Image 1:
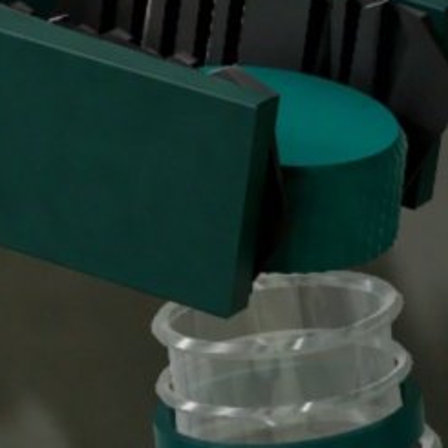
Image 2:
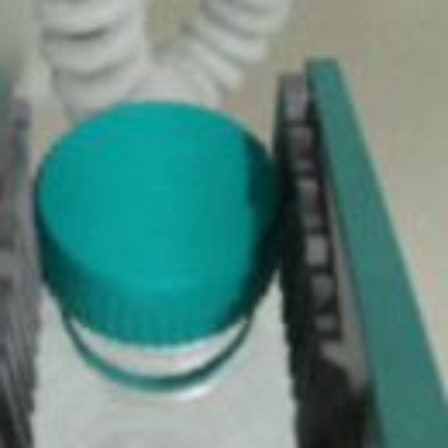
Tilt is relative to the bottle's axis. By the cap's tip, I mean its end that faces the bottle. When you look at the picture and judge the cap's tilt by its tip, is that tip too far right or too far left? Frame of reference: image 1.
The tip is too far left.
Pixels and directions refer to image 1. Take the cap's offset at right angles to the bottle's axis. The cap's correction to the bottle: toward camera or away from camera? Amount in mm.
Toward camera, 1 mm.
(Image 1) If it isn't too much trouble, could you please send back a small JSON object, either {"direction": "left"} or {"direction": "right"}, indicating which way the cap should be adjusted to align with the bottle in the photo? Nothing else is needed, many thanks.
{"direction": "right"}
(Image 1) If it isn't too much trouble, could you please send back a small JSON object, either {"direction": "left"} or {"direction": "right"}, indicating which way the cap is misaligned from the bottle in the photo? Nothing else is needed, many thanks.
{"direction": "left"}
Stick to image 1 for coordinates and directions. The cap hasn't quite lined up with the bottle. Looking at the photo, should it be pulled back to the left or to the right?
It should be pulled back to the right.
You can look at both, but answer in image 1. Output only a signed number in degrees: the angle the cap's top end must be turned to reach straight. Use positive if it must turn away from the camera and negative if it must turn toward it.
7.1
